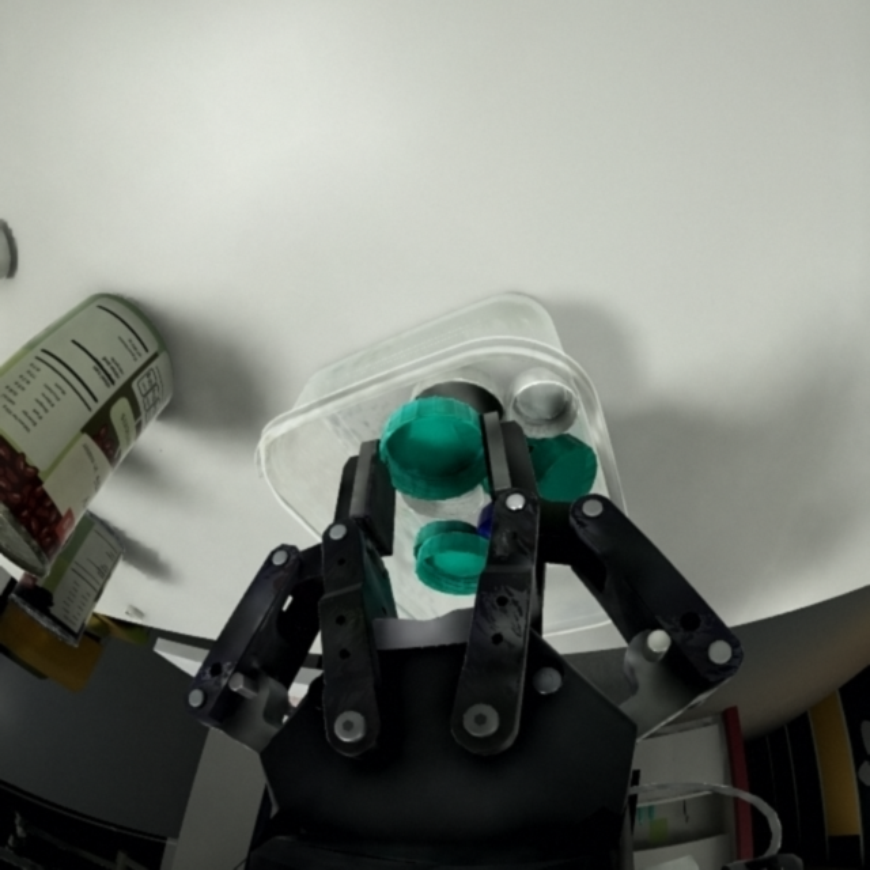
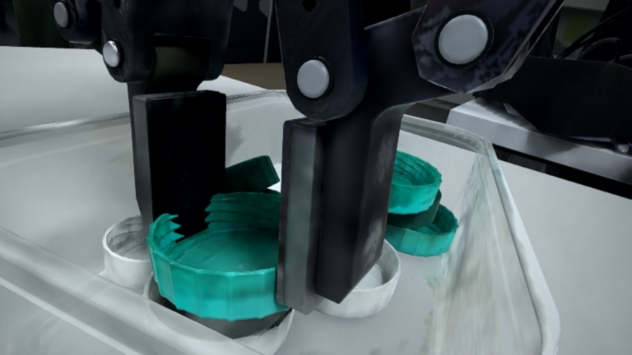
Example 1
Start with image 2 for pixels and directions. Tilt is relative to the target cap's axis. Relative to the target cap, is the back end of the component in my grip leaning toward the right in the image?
No

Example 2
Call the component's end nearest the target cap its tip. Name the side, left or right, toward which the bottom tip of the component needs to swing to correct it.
left

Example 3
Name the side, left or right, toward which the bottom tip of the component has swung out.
right

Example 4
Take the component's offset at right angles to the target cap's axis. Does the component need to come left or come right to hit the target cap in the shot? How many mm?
Left, 4.1 mm

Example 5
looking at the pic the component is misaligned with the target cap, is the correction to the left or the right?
to the left

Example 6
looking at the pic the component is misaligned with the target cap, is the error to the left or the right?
to the right

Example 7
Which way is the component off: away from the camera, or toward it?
toward

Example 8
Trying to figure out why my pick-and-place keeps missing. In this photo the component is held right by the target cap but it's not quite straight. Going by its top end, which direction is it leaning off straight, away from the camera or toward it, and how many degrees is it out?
Away from the camera, 5°

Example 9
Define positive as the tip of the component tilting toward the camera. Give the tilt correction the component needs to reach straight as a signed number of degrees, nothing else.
-5
